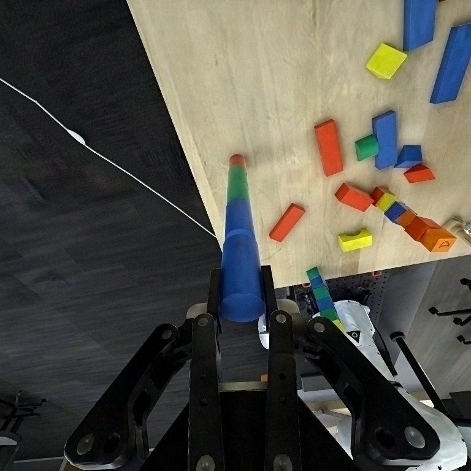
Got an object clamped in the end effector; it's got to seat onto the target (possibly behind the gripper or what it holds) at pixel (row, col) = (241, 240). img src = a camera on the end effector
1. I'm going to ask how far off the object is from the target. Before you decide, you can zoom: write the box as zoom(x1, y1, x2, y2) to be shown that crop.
zoom(150, 190, 320, 360)
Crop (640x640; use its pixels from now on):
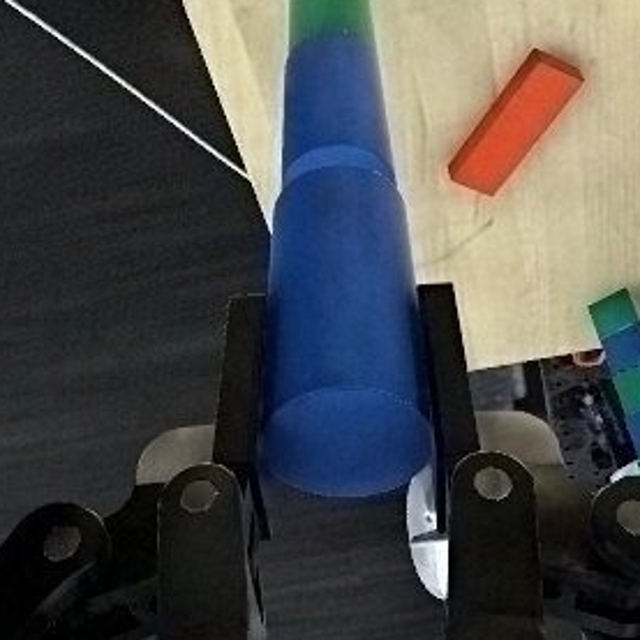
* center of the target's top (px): (338, 192)
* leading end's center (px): (339, 216)
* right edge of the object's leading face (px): (406, 213)
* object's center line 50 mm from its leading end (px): (346, 400)
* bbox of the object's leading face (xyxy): [273, 163, 406, 265]
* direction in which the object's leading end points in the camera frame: [-0.01, -0.59, 0.80]
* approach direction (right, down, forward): [-0.02, -0.61, 0.79]
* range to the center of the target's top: 21.8 cm
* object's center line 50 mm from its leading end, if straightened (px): (350, 403)

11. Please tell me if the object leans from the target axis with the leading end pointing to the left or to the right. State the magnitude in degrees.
right, 1°

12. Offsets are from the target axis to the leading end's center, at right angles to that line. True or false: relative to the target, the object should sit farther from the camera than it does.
True

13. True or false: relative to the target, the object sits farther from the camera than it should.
False
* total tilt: 1°
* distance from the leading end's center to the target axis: 13 mm
